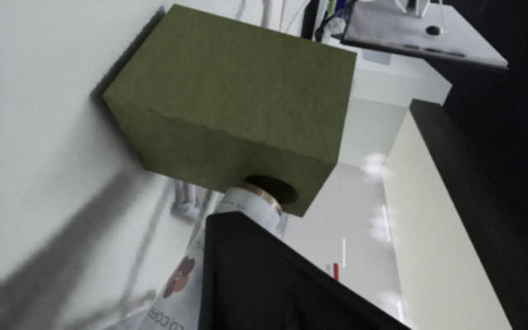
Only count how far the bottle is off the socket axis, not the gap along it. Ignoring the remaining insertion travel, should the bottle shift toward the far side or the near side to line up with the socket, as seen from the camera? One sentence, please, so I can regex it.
It should shift toward the far side.
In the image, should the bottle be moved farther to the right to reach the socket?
Yes
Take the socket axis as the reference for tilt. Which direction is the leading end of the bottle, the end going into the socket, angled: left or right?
right
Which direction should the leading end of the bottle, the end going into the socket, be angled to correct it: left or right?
left
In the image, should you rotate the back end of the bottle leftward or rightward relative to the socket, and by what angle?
Rightward, 12°
